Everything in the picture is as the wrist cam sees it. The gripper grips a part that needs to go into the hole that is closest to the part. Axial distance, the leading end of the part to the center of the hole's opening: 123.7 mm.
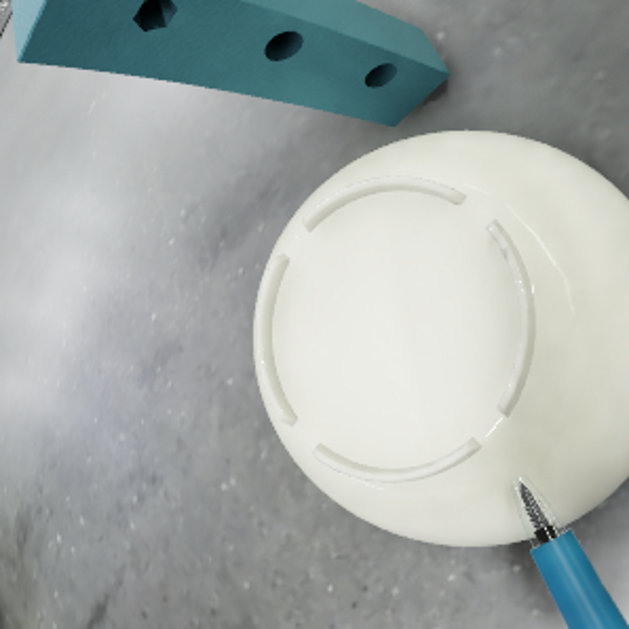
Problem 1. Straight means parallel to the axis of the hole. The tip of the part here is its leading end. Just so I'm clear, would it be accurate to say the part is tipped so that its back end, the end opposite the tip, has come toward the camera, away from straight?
Yes
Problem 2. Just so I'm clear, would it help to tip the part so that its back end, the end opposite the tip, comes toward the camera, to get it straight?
No
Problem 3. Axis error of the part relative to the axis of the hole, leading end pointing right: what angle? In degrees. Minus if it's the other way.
1
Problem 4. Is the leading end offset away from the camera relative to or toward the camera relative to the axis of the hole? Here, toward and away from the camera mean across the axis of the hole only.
Away
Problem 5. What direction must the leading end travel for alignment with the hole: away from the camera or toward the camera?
Toward
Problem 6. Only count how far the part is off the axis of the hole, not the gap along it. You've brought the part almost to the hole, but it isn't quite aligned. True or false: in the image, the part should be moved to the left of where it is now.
True
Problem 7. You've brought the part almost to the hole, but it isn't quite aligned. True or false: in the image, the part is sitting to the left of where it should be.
False
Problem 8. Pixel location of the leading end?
(517, 478)
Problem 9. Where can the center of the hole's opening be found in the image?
(284, 46)
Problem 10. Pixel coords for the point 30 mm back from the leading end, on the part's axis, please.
(584, 603)
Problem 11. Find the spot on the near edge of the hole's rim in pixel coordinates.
(278, 34)
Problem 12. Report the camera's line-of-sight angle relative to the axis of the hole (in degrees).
48°
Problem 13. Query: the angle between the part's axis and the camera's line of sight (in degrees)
87°
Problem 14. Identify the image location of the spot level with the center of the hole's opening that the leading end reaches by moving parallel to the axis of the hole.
(292, 47)
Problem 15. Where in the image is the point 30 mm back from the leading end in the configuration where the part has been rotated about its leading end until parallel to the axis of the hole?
(585, 601)
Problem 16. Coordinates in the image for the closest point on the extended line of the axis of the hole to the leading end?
(509, 482)
